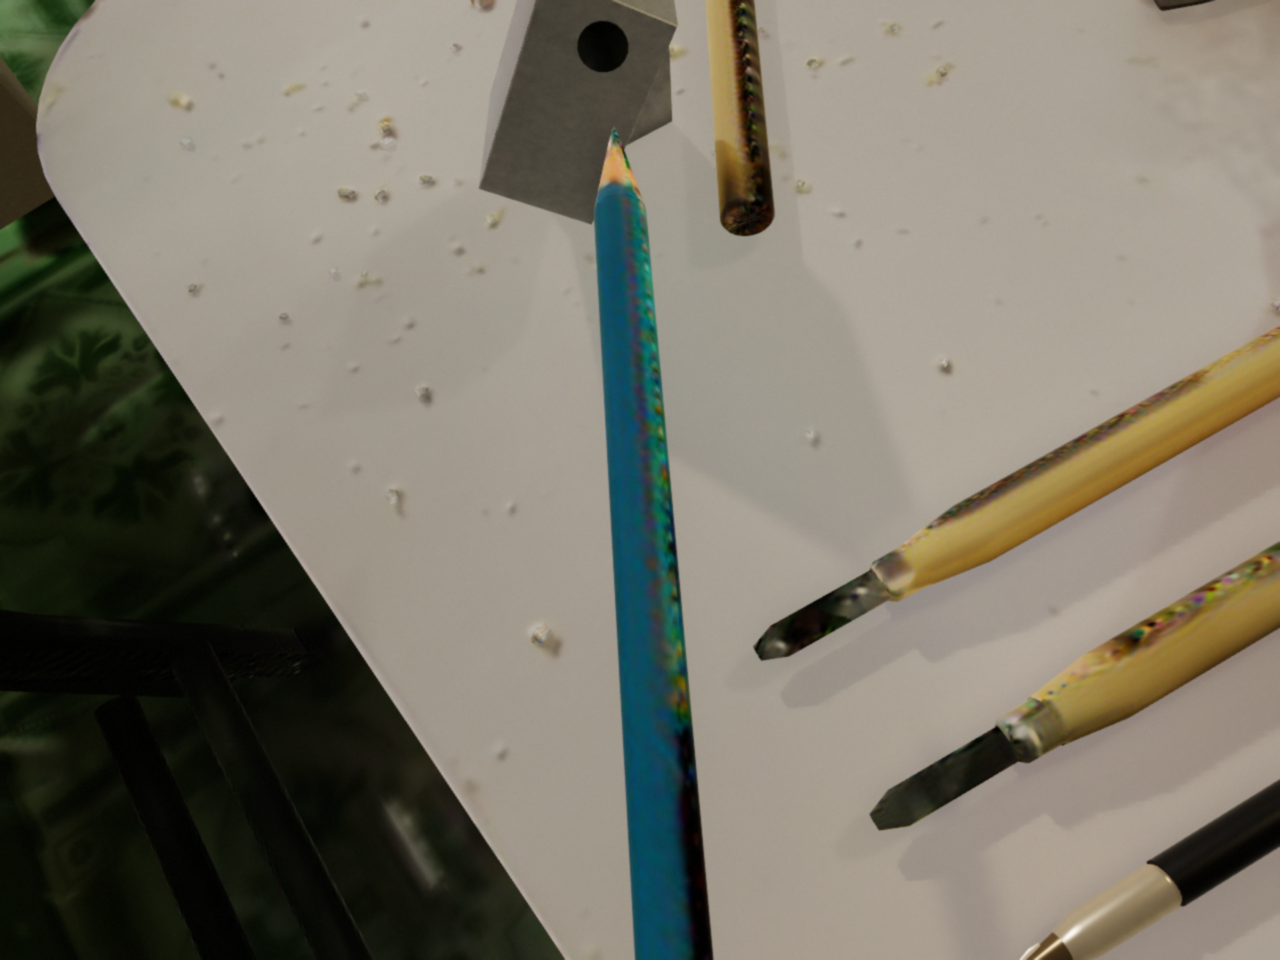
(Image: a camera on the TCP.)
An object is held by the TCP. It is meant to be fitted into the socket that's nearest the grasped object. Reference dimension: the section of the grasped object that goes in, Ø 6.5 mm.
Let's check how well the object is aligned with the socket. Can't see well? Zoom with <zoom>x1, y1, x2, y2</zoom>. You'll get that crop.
<zoom>450, 0, 820, 370</zoom>
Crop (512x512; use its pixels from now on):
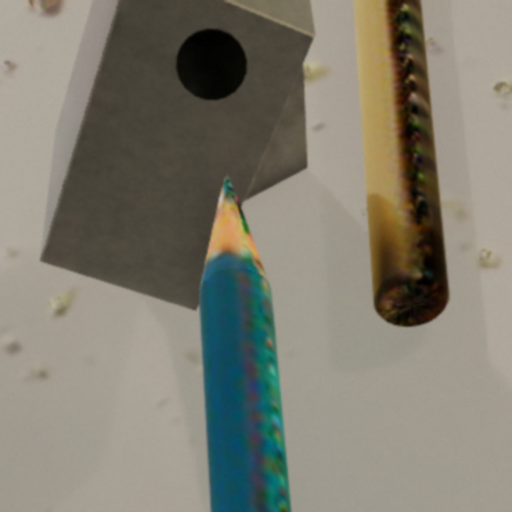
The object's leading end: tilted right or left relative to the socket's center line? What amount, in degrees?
Left, 1°
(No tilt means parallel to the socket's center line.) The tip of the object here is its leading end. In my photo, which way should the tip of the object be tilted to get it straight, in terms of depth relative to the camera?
Away from the camera
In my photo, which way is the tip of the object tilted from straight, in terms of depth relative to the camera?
Toward the camera
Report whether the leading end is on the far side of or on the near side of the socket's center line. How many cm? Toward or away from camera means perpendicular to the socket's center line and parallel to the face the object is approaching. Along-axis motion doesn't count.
Near side, 0.29 cm
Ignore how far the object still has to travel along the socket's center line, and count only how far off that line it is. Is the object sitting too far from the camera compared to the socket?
No
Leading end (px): (226, 175)
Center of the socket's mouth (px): (211, 65)
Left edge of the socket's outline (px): (176, 66)
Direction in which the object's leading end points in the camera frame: [-0.07, -0.90, 0.43]
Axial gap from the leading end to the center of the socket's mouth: 3.12 cm
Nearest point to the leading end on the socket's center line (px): (216, 200)
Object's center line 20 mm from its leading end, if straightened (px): (231, 283)
